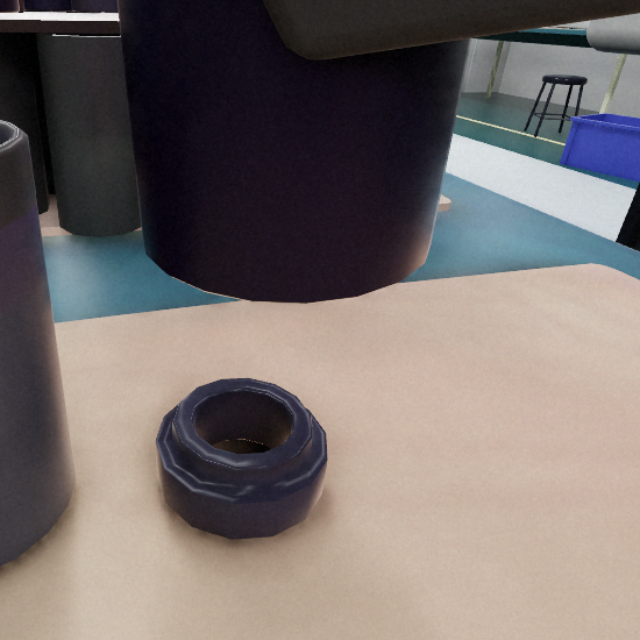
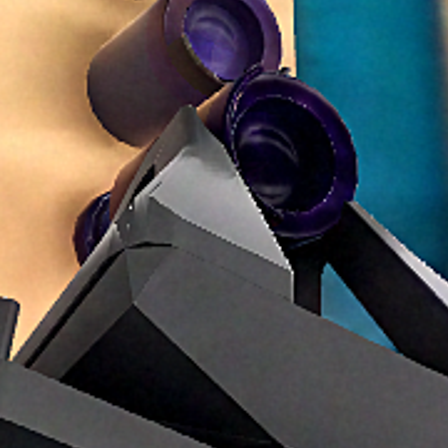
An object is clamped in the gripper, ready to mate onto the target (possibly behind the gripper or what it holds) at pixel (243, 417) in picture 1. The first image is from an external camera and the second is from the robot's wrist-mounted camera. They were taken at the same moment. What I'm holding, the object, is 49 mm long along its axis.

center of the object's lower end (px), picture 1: (282, 236)
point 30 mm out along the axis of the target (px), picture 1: (254, 215)
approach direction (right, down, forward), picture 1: [-0.03, 0.87, 0.49]
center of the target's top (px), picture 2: (138, 234)
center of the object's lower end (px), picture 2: (176, 215)
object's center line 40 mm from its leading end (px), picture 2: (275, 159)
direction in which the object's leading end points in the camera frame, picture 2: [-0.38, 0.28, 0.88]
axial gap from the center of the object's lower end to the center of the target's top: 29.4 mm
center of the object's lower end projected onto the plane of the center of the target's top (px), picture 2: (117, 239)
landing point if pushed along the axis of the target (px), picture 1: (265, 440)
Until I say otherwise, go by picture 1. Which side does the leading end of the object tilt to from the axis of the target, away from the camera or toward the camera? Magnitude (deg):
away, 3°
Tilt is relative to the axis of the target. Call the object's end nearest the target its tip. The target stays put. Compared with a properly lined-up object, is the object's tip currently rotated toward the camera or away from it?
The tip is rotated 3° away from the camera.
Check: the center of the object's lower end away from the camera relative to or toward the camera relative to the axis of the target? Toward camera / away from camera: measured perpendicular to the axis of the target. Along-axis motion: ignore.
toward
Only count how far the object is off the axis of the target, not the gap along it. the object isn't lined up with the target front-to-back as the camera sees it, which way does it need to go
back, away from the camera
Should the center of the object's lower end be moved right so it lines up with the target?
no
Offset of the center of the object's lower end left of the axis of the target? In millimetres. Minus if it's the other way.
-3.3
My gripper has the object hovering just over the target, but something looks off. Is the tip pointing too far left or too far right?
Too far right.
